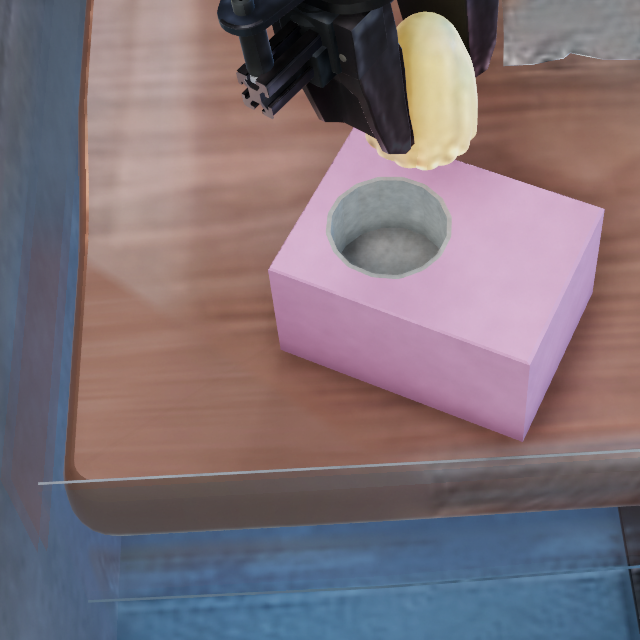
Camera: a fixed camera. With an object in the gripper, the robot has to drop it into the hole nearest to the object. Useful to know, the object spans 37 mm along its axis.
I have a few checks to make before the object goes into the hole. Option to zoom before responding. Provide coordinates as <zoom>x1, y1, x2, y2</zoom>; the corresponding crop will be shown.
<zoom>180, 0, 570, 390</zoom>
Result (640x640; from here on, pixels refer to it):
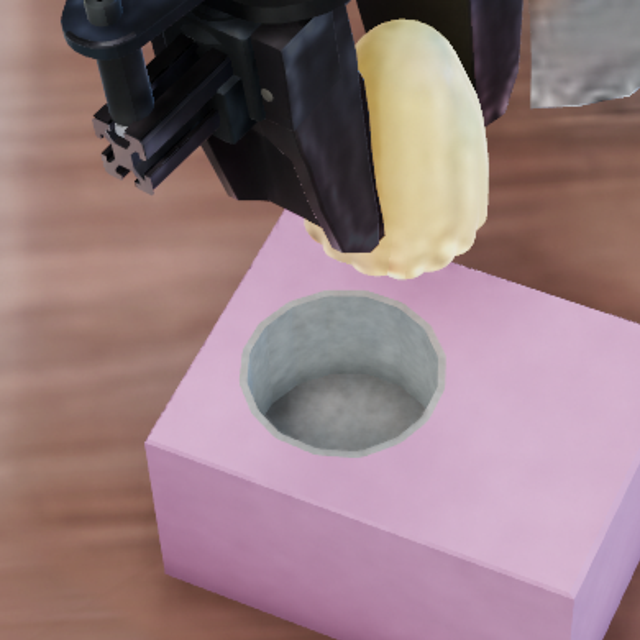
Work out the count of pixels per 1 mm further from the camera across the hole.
4.8
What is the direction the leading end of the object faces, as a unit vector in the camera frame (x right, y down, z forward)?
[-0.01, 0.50, 0.86]
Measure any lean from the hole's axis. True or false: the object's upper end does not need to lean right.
true
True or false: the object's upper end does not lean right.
false
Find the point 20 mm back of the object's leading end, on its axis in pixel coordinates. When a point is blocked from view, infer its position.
(399, 122)
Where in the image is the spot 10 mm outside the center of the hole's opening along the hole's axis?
(341, 335)
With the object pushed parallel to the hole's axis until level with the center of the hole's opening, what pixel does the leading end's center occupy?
(392, 312)
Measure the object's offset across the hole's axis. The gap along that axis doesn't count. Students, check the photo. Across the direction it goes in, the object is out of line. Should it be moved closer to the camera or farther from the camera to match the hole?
Closer
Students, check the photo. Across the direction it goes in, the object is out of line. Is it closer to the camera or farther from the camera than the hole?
Farther
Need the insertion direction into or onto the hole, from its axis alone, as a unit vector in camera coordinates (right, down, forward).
[0.06, 0.55, 0.83]
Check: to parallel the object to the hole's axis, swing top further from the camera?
Yes
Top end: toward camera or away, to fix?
away
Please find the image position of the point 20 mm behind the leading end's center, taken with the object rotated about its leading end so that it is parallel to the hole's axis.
(389, 117)
